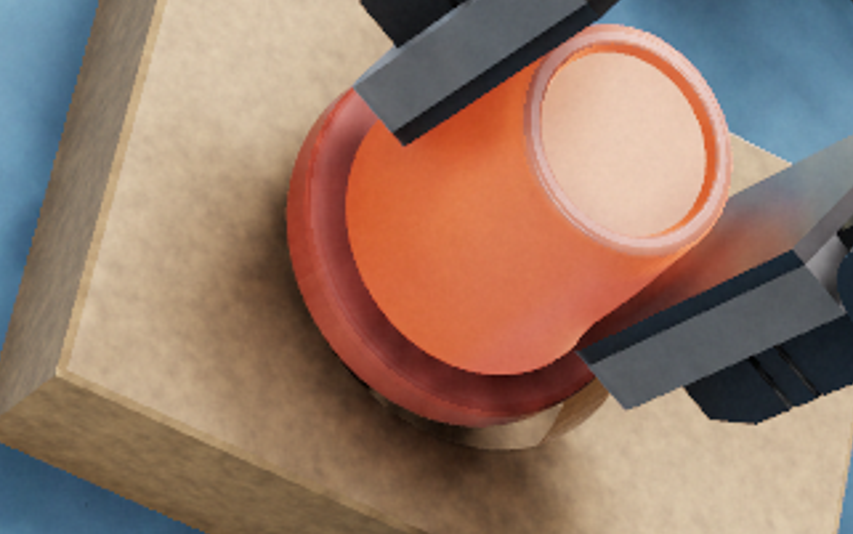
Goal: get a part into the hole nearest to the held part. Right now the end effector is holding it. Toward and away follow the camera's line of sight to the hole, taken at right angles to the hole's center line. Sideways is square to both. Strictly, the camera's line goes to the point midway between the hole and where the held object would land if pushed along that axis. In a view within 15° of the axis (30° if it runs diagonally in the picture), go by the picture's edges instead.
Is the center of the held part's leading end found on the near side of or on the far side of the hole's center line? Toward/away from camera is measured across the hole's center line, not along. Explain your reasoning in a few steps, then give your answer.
Leading end at [453, 245], hole at [467, 258]
Gap along the axis ≈ 3.6 mm
Pushed straight in, it lands at [432, 259]
Its miss has a component of 29.1 px to the near side
Scale that way ≈ 8.88 px/mm
Offset = 29.1 / 8.88 = 3.3 mm
Answer: Near side
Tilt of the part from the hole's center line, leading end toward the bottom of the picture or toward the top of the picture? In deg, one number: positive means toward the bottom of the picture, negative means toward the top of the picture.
-2
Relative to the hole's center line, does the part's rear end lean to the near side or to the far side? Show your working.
Leading end at [453, 245]
30 mm back along its center line: [625, 141]
If it were straight, that would be at [637, 117]
The difference has a component of 22.4 px to the near side
At about 9.22 px/mm, that's 22.4 / 9.22 = 2.4 mm
Its rear end leans asin(2.4 / 30) = 5° that way, so its leading end points to the far side
Answer: Near side
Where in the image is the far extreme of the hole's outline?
[594, 171]
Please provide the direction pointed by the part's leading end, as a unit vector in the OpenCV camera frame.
[-0.46, 0.26, 0.85]
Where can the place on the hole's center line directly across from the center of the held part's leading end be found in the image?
[488, 244]
